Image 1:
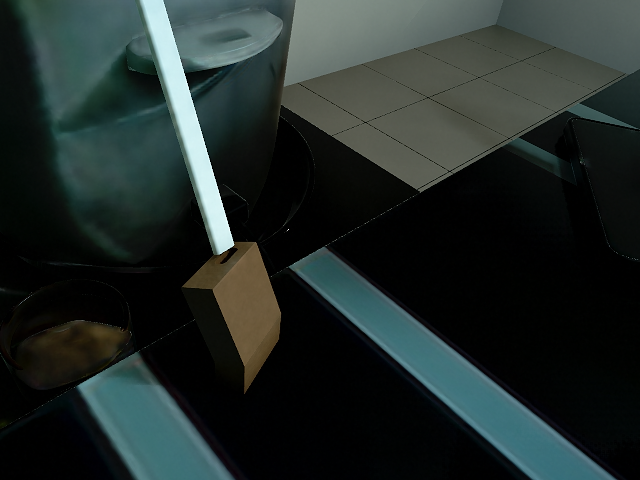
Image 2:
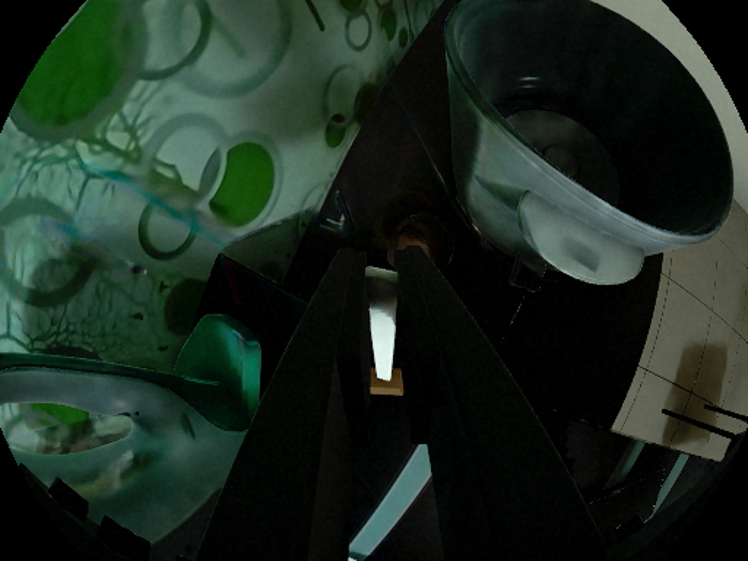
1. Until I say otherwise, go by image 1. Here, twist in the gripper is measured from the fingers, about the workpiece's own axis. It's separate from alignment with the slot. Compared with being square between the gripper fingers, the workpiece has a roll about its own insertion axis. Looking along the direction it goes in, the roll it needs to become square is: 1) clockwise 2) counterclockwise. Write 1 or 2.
2

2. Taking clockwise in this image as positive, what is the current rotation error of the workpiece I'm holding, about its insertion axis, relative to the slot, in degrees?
+11°

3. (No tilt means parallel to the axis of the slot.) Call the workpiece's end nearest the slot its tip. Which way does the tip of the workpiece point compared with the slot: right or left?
Left

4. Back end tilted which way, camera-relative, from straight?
Away from the camera.

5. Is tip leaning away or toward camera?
toward

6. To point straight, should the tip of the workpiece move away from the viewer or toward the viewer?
away
